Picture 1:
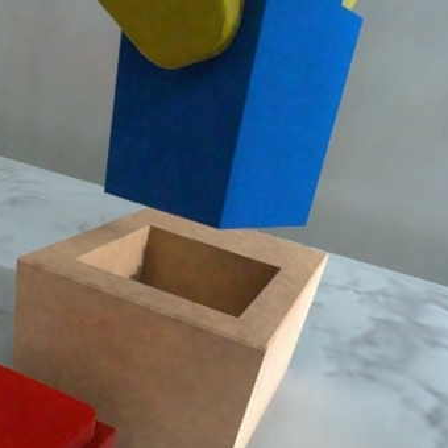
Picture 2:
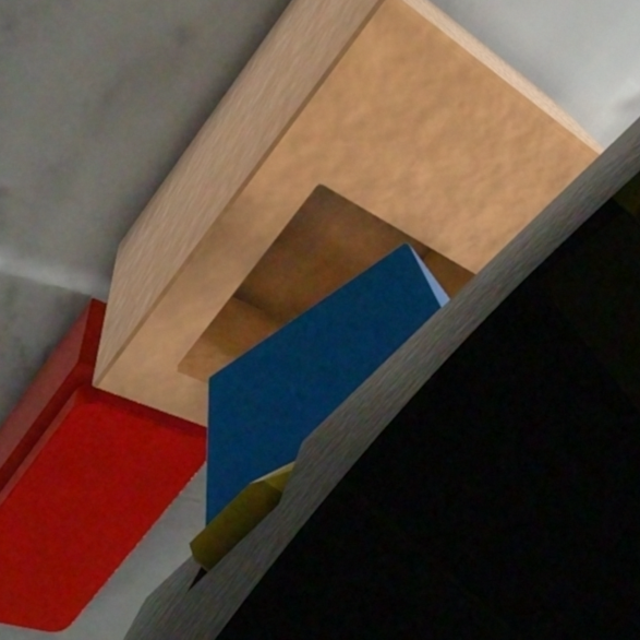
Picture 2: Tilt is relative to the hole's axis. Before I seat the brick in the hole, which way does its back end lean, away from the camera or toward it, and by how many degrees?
Toward the camera, by 6 degrees.
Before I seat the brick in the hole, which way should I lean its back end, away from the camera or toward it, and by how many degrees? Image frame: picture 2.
Away from the camera, by 6 degrees.
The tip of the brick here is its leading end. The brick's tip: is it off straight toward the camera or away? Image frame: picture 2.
Away, by 6°.
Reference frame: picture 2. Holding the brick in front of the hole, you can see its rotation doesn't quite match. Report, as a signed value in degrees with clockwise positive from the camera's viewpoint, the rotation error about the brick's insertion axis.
+20 degrees
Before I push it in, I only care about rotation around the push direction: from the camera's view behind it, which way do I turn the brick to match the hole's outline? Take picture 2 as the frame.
Counterclockwise
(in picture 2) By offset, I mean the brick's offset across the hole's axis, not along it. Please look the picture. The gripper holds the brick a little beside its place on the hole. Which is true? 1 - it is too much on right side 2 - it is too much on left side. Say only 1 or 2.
1
